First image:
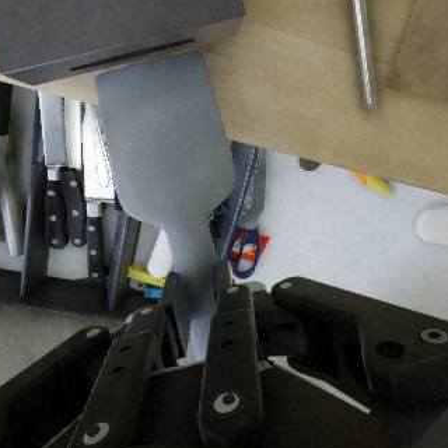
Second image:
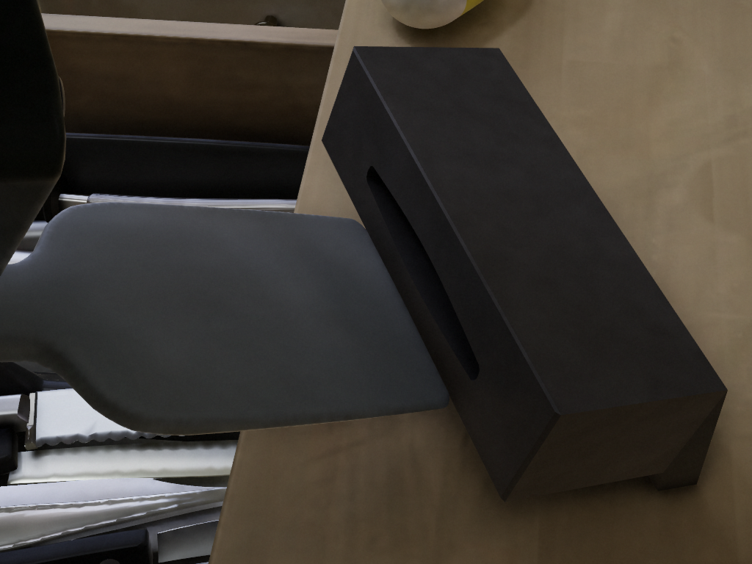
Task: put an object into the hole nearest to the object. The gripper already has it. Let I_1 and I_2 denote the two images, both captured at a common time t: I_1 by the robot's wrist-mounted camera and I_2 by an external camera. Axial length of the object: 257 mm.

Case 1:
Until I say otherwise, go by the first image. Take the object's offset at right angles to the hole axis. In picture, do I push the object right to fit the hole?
No
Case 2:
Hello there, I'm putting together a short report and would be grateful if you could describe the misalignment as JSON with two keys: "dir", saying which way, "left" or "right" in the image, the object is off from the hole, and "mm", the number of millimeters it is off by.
{"dir": "right", "mm": 5.4}
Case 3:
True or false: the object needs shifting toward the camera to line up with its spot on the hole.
True
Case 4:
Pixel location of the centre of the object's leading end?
(146, 61)
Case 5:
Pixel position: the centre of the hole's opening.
(133, 54)
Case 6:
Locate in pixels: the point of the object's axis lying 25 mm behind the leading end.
(159, 110)
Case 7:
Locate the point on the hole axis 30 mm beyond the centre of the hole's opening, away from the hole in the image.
(149, 117)
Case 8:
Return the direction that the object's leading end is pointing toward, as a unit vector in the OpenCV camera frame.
[-0.25, -0.97, 0.07]
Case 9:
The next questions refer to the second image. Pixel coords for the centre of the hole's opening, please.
(419, 266)
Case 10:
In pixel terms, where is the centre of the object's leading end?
(405, 306)
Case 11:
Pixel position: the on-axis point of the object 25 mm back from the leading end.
(302, 309)
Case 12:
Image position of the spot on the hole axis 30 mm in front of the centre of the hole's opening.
(290, 276)
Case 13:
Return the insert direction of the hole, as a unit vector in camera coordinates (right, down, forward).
[0.89, -0.07, 0.46]
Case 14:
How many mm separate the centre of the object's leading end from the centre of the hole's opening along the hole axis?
2.7 mm
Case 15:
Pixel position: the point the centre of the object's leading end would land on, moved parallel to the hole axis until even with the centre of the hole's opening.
(416, 305)
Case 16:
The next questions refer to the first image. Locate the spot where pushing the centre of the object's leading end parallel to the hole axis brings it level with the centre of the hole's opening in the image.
(145, 56)
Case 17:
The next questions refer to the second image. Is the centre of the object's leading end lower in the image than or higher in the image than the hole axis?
lower
